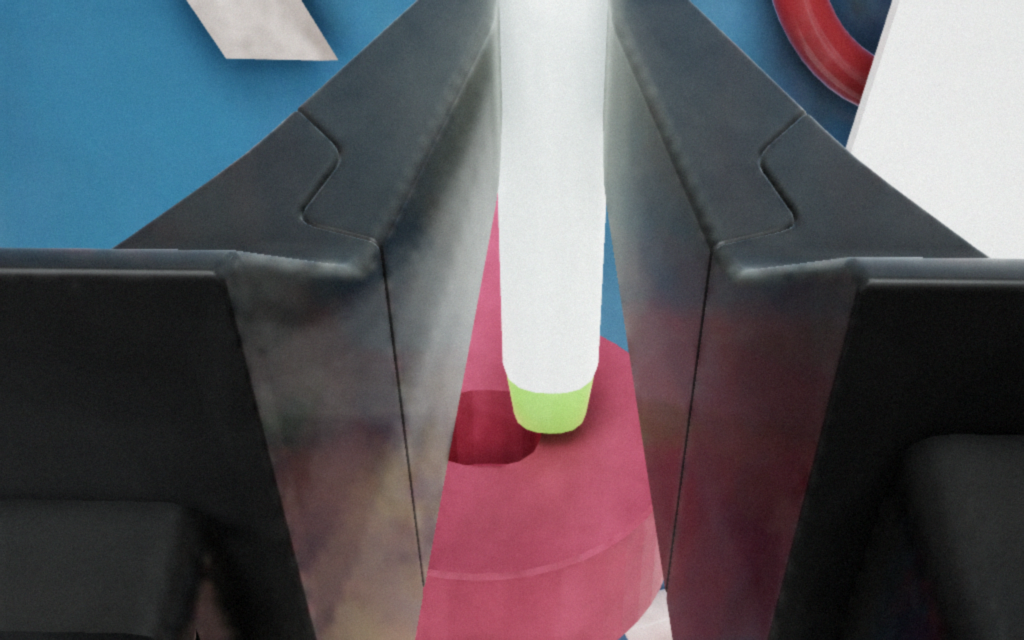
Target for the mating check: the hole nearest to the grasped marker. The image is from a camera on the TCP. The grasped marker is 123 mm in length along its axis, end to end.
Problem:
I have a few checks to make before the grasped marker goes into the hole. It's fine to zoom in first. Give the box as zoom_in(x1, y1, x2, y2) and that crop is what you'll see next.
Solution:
zoom_in(330, 100, 750, 520)
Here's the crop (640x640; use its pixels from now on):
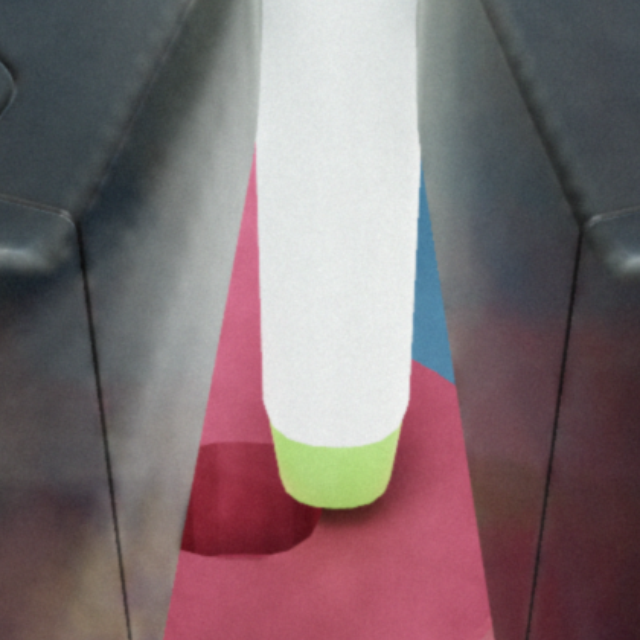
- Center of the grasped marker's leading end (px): (335, 472)
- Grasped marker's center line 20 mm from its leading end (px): (336, 303)
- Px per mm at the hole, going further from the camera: 8.0
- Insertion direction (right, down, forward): [0.01, 0.79, 0.61]
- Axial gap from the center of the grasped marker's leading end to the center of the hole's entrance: 0.0030 m
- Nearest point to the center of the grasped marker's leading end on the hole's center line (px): (236, 471)
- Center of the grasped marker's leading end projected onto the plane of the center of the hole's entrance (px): (335, 498)
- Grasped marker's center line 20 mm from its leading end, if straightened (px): (336, 277)
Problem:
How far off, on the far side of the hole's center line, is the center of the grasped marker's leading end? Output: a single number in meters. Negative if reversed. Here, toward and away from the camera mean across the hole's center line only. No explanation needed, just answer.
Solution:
-0.0003
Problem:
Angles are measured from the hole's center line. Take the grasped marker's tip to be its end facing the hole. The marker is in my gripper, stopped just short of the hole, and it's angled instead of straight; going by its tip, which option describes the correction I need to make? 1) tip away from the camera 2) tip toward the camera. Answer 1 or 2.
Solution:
2
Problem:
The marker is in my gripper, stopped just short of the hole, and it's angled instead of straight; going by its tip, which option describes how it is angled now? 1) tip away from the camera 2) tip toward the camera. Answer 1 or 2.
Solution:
1
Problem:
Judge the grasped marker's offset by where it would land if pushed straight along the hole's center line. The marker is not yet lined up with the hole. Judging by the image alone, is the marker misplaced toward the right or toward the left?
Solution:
Toward the right
